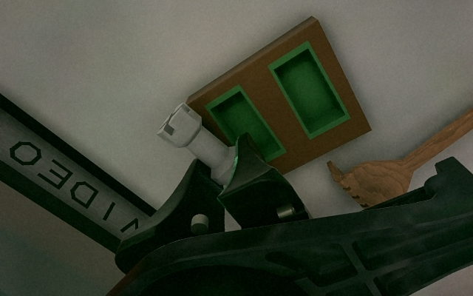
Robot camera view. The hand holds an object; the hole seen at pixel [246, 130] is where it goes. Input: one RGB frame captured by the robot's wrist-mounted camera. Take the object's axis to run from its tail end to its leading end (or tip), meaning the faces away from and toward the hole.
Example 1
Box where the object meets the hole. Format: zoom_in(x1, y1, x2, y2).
zoom_in(40, 0, 330, 290)
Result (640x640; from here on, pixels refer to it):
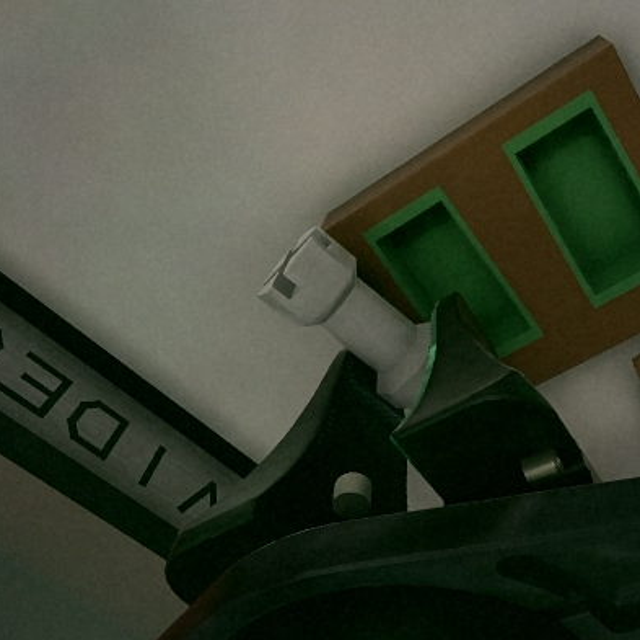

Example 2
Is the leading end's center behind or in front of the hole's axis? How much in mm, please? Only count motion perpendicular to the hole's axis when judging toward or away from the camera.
0.4 mm in front

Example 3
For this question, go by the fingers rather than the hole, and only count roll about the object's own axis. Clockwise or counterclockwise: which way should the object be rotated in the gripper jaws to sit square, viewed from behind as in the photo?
Clockwise

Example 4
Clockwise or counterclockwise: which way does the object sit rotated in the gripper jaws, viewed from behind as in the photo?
Counterclockwise

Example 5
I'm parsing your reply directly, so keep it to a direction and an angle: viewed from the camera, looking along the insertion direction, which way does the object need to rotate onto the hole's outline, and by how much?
clockwise 13°

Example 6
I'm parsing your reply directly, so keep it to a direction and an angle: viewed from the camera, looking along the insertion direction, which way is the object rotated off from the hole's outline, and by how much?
counterclockwise 13°

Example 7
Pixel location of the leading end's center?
(364, 298)

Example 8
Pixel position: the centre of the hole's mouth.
(454, 287)

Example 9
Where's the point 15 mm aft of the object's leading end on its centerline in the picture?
(358, 328)

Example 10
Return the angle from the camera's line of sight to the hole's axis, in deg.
27

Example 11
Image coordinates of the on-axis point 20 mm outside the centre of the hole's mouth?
(455, 323)

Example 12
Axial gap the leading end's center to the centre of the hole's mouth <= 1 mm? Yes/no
no

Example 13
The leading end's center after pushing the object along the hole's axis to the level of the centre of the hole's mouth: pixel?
(369, 277)

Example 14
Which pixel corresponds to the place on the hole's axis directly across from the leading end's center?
(455, 309)
